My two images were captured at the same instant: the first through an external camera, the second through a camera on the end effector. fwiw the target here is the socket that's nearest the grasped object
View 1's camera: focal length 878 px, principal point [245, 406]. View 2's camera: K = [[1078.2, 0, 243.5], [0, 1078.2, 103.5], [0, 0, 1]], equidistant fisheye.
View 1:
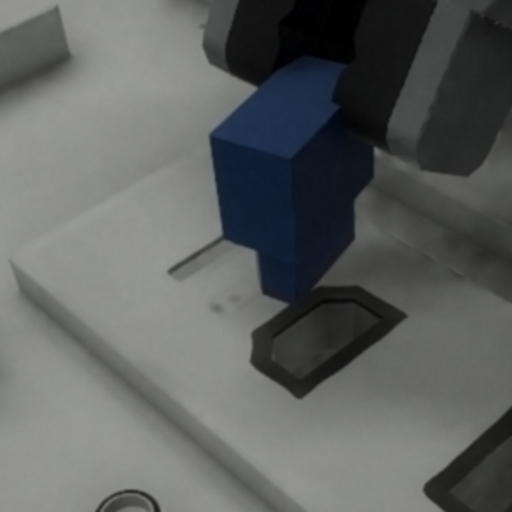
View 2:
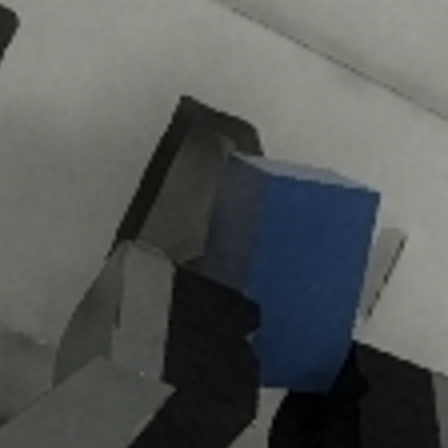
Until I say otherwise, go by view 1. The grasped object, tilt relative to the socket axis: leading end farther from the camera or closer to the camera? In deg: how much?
0°
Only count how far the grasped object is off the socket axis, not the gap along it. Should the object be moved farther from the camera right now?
No
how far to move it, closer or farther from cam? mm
closer, 3.5 mm
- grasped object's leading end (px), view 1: [304, 264]
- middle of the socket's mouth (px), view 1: [320, 332]
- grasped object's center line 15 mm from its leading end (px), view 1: [298, 180]
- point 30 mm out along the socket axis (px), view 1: [315, 170]
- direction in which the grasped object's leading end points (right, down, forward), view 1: [0.10, 0.64, 0.76]
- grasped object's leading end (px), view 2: [238, 235]
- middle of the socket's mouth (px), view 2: [195, 200]
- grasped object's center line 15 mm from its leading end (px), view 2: [272, 262]
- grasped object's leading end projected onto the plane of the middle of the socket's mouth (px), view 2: [219, 219]
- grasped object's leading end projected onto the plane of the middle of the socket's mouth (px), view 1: [306, 317]
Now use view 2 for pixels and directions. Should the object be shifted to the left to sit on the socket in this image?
Yes
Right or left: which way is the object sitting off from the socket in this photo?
right
